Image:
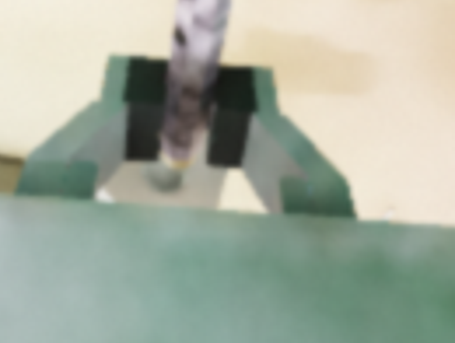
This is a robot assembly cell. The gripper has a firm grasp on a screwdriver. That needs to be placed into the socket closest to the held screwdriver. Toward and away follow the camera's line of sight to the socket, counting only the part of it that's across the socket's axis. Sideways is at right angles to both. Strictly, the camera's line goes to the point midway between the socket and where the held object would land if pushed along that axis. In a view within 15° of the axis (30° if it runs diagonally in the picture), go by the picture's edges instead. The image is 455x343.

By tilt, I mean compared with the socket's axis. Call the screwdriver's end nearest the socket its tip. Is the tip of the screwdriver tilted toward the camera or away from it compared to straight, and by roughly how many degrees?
Toward the camera, 3°

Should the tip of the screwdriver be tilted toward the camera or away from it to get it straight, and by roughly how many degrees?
Away from the camera, 3°

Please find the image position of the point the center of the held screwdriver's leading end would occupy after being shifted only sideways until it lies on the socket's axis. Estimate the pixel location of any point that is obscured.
(182, 128)

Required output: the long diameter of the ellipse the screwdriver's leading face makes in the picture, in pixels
37

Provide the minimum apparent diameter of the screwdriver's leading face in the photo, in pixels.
35

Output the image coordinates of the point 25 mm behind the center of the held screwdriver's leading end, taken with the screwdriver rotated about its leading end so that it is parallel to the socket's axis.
(197, 109)

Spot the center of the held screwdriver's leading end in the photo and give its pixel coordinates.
(178, 152)

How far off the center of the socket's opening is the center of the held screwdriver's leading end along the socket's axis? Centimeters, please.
2.6 cm

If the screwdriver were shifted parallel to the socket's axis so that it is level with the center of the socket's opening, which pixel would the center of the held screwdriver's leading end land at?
(161, 189)

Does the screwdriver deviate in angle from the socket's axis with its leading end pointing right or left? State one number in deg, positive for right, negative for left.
8

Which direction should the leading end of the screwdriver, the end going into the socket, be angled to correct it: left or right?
left

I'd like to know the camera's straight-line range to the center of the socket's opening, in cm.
20.1 cm

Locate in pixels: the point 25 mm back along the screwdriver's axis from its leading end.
(187, 99)

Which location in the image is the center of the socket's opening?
(165, 167)

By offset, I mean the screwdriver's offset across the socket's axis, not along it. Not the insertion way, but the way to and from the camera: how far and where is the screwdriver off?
6 mm too close to the camera

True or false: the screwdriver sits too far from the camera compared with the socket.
False
